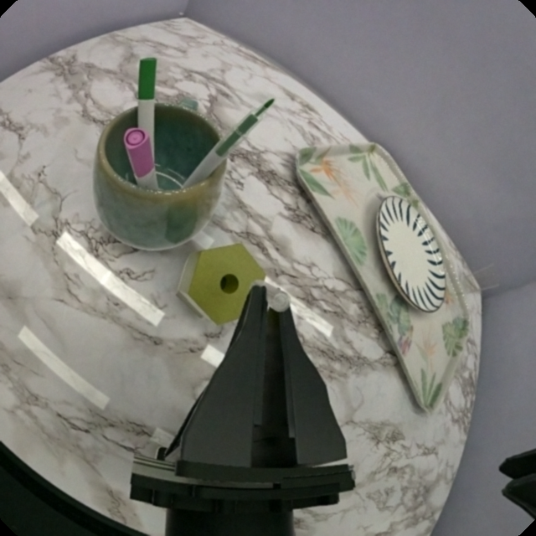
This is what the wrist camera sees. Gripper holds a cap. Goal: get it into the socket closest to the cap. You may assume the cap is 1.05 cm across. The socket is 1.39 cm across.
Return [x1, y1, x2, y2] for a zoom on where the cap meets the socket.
[180, 210, 320, 350]
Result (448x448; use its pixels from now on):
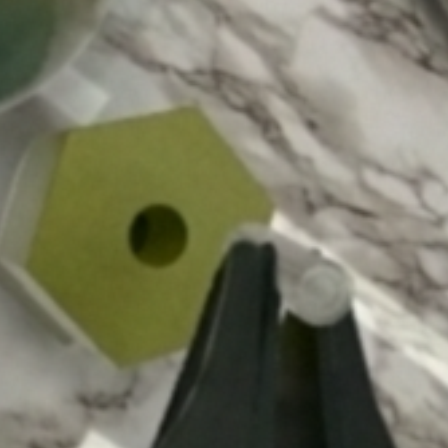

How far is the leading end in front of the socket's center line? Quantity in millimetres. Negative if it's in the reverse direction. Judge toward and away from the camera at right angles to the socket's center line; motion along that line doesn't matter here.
-4.9

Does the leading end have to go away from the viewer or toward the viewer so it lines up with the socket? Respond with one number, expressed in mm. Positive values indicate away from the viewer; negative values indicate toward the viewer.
-4.9

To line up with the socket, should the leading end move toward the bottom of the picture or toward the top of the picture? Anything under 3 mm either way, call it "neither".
neither

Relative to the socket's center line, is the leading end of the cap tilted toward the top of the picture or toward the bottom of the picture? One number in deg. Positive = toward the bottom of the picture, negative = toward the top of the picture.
-6

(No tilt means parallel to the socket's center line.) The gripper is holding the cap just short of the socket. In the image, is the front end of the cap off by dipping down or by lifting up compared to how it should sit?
up

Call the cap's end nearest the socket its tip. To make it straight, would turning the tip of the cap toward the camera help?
Yes
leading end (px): (251, 251)
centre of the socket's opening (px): (158, 235)
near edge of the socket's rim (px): (128, 231)
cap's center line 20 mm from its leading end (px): (281, 268)
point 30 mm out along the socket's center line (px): (218, 244)
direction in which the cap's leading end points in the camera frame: [-0.27, -0.06, 0.96]
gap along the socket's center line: 33.4 mm
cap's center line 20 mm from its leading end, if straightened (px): (309, 259)
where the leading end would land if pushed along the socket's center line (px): (179, 240)
